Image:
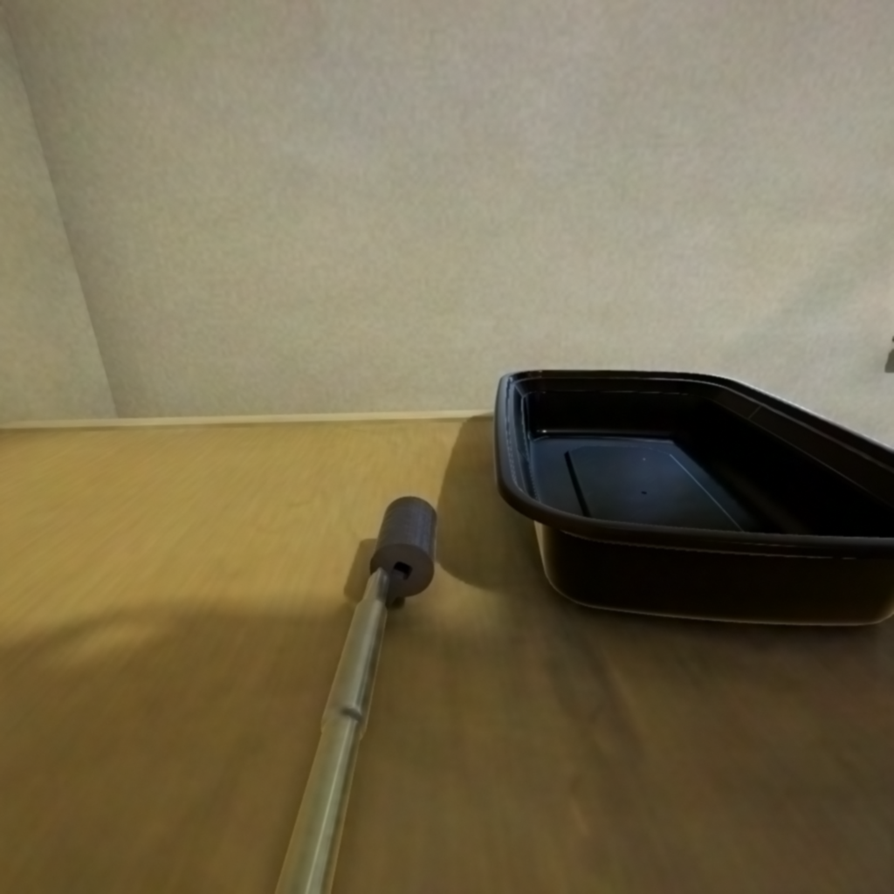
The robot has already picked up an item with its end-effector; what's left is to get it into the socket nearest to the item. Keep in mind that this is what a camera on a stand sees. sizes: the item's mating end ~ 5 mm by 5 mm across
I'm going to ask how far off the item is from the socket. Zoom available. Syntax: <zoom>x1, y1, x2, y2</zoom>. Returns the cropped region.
<zoom>310, 500, 480, 670</zoom>
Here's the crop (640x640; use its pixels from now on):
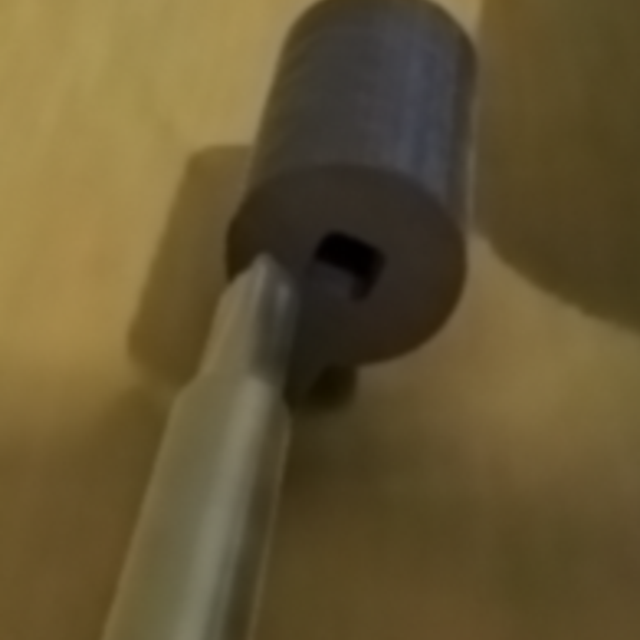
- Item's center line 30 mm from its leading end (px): [212, 497]
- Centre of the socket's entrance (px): [345, 267]
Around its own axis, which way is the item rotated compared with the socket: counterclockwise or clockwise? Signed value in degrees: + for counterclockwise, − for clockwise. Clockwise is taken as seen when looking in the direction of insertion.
-14
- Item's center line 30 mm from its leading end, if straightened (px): [197, 558]
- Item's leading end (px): [268, 263]
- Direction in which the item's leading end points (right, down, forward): [-0.02, -0.21, 0.98]
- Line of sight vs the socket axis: 36 degrees
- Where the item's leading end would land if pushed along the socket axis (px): [280, 214]
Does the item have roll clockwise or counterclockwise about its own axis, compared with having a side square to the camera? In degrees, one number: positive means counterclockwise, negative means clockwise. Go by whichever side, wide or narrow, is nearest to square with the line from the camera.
-29
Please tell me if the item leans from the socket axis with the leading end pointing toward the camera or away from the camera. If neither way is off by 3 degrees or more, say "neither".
Away
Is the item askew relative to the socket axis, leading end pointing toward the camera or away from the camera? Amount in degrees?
Away, 9 degrees
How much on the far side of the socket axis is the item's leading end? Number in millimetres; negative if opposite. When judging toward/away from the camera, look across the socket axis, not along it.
-4
